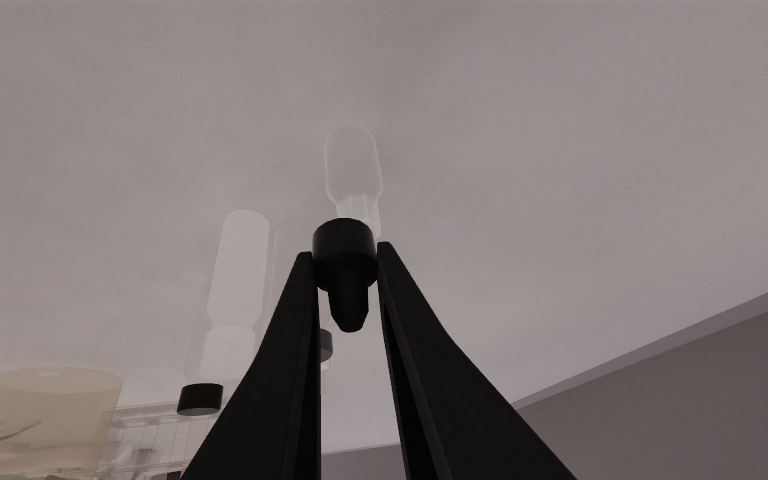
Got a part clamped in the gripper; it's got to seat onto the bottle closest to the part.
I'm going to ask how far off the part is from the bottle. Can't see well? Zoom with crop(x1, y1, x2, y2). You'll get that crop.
crop(240, 190, 460, 410)
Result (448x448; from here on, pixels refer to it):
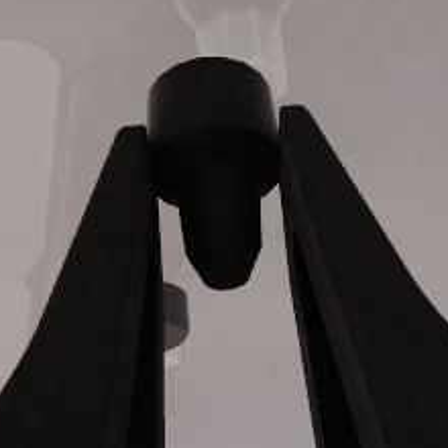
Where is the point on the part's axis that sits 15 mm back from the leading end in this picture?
(216, 183)
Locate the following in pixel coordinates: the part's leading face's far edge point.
(215, 144)
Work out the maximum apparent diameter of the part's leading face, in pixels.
126
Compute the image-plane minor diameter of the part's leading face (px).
87
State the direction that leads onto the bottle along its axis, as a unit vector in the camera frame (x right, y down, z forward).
[-0.13, -0.80, 0.58]
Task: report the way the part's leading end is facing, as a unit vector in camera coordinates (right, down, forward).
[-0.14, -0.70, 0.70]
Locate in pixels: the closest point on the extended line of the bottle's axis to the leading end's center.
(246, 109)
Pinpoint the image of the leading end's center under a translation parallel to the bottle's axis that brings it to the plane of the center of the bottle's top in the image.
(208, 80)
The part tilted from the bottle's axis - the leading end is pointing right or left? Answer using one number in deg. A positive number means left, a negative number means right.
0.4
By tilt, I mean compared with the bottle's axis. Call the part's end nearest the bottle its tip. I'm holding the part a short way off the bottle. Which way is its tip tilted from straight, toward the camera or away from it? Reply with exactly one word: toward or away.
away
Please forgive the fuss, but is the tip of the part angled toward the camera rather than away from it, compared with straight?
No
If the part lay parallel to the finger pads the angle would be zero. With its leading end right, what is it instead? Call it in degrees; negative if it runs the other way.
0.2
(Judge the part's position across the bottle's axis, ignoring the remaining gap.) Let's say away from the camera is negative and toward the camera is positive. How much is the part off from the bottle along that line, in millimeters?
+2 mm
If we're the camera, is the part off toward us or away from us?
toward us
